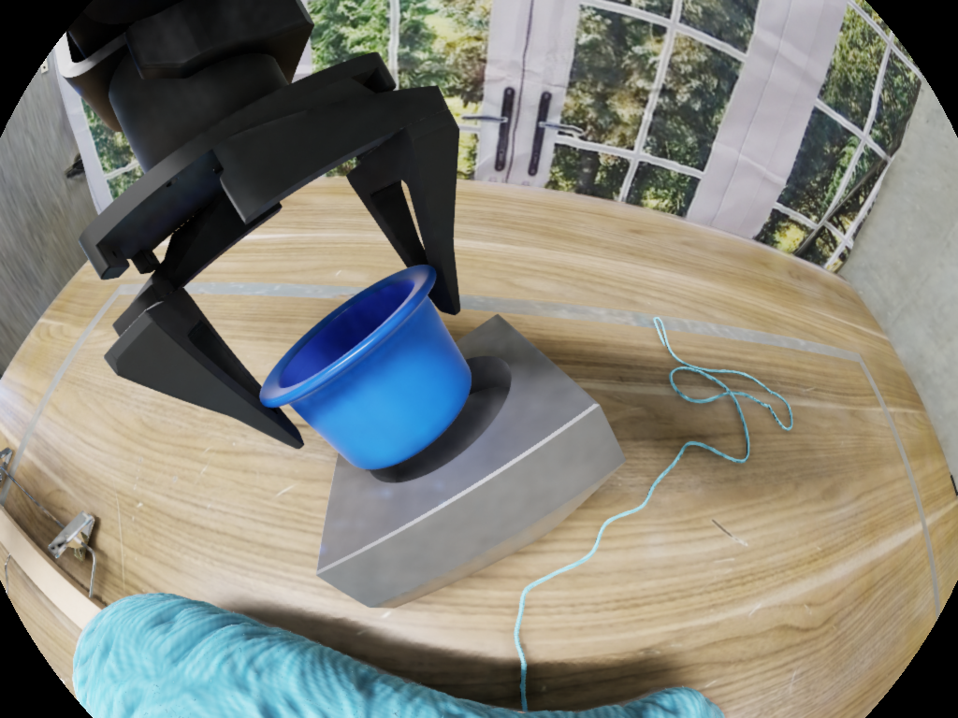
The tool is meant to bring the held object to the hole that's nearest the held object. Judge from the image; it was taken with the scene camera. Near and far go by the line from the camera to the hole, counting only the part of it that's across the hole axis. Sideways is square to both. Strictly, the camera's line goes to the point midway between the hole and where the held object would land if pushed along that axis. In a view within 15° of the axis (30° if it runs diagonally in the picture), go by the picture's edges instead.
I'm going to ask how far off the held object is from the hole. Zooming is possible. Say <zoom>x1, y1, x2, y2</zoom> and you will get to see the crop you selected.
<zoom>300, 260, 650, 610</zoom>
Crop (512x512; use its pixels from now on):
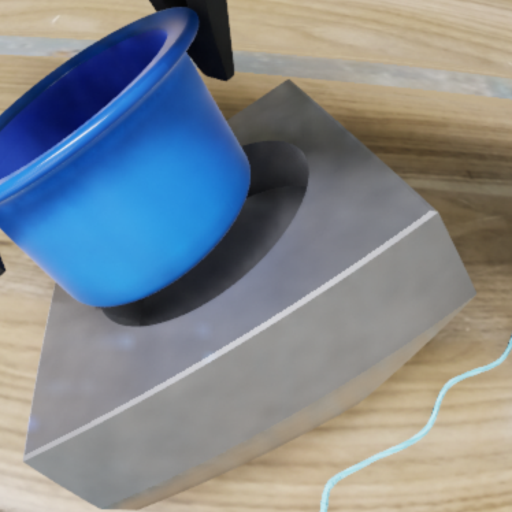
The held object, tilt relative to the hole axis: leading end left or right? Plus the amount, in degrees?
1.5° left
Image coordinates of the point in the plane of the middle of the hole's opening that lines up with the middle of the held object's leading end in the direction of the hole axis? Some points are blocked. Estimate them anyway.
(162, 229)
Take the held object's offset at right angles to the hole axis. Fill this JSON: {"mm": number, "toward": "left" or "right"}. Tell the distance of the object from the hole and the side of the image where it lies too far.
{"mm": 8.3, "toward": "left"}
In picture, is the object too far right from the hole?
No
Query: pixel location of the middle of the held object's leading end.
(155, 221)
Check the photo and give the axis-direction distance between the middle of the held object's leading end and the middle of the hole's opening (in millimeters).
3.4
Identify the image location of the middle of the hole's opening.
(196, 224)
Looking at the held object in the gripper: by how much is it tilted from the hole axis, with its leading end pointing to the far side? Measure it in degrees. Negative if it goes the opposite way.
+5.2
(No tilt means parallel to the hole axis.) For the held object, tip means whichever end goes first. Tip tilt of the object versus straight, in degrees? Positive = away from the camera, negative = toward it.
+5.2°
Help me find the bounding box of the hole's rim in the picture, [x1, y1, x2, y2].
[98, 140, 308, 326]
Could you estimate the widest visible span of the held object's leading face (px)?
219
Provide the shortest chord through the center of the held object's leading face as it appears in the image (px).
107
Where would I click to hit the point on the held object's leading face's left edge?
(71, 289)
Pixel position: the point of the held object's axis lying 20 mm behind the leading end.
(115, 171)
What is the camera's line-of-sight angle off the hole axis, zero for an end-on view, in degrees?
64.2
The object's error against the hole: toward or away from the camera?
Away
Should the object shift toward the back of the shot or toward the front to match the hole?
Toward the front
